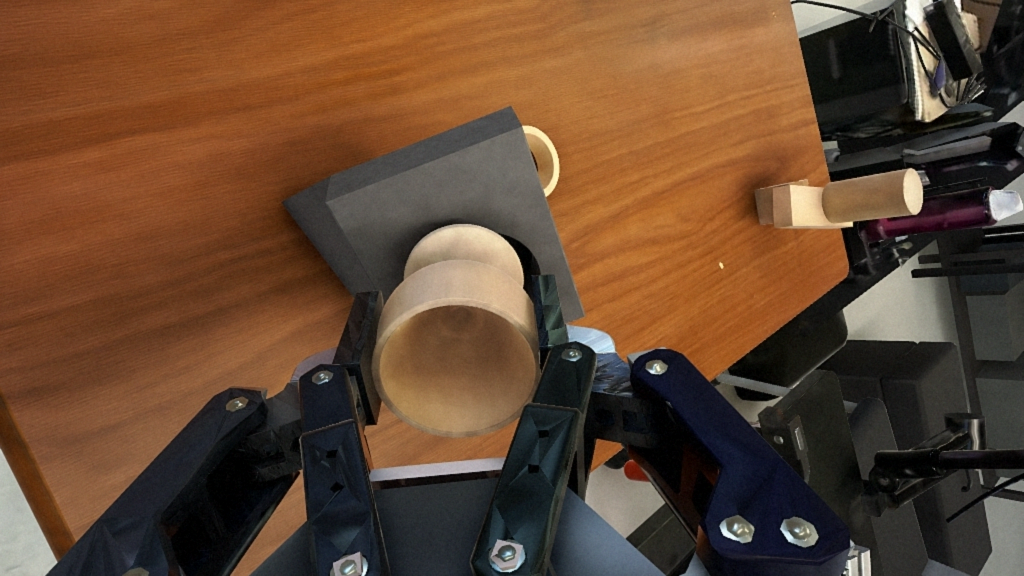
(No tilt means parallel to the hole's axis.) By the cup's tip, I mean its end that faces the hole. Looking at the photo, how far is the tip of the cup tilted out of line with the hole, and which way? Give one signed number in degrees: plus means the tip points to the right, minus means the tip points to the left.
6°
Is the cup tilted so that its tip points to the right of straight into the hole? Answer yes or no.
yes
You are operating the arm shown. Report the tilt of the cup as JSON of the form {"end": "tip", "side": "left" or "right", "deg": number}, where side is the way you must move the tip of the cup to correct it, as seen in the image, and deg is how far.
{"end": "tip", "side": "left", "deg": 6}
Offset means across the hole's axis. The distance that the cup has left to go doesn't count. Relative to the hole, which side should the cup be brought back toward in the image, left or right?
Right
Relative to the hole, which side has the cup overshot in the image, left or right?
Left
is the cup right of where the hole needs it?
no
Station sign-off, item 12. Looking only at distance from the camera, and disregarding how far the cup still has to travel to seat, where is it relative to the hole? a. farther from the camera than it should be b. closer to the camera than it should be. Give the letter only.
b
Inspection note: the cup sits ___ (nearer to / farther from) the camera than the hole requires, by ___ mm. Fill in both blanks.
Nearer to, 9 mm
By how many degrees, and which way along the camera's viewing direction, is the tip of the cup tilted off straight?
6° away from the camera
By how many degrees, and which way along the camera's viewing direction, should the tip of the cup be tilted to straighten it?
6° toward the camera
